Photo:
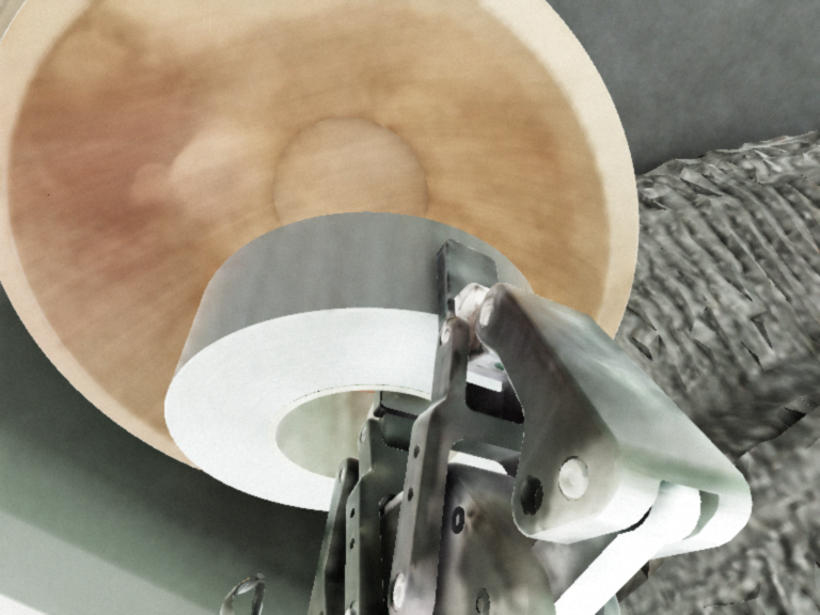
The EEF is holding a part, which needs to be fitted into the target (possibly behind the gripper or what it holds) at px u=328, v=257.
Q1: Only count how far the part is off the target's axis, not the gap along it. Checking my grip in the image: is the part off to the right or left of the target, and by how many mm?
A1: Right, 34 mm
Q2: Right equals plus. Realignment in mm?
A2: -34 mm
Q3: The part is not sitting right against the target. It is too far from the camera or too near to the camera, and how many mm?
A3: Too far from the camera, by 7 mm.
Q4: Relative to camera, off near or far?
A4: Far
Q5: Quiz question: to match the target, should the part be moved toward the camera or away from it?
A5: Toward it
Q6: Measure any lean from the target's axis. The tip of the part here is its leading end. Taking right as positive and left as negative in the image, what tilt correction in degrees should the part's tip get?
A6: 7°
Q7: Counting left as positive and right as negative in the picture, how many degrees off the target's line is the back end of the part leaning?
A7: -7°
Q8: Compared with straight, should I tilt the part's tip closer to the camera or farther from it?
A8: Farther from the camera.
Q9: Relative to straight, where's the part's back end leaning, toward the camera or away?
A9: It's leaning away from the camera.
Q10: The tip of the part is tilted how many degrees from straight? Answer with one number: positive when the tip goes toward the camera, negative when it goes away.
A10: +14°
